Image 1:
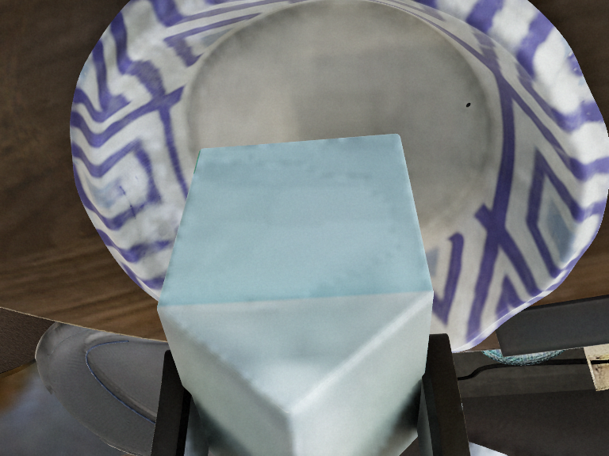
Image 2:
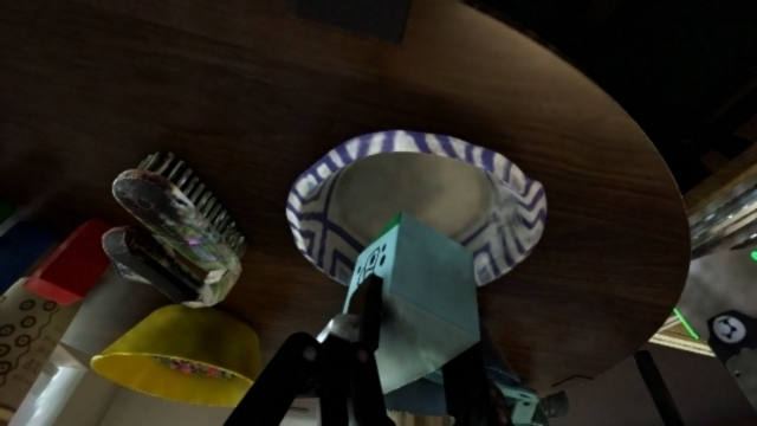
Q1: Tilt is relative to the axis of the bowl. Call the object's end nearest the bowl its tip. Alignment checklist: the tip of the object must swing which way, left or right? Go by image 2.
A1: left
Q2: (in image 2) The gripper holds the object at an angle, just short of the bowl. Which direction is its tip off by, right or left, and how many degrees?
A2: Right, 5 degrees
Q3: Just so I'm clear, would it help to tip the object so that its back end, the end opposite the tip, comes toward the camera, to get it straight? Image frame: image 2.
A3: No
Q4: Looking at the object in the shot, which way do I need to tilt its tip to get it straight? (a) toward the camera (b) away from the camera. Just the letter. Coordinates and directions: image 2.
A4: a
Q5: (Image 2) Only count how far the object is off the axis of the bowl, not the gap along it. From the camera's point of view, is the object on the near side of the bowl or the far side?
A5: The far side.
